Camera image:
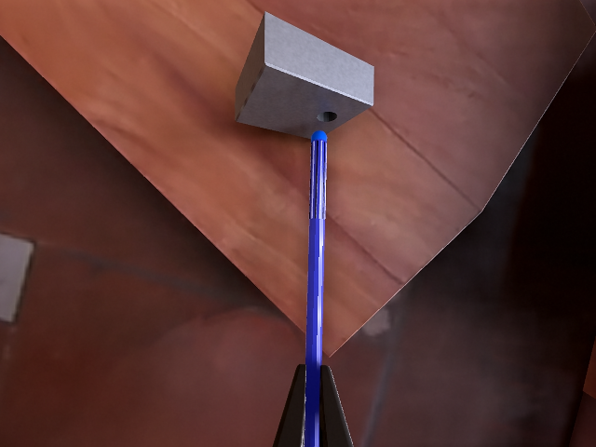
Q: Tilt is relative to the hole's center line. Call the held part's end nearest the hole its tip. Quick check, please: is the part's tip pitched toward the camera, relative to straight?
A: No
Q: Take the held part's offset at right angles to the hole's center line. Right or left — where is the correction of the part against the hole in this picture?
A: Right
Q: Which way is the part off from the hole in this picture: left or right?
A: left
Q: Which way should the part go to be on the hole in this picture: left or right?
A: right
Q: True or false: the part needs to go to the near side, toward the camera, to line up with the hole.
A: True
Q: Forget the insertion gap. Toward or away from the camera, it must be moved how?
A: Toward the camera
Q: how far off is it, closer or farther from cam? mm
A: farther, 4.8 mm
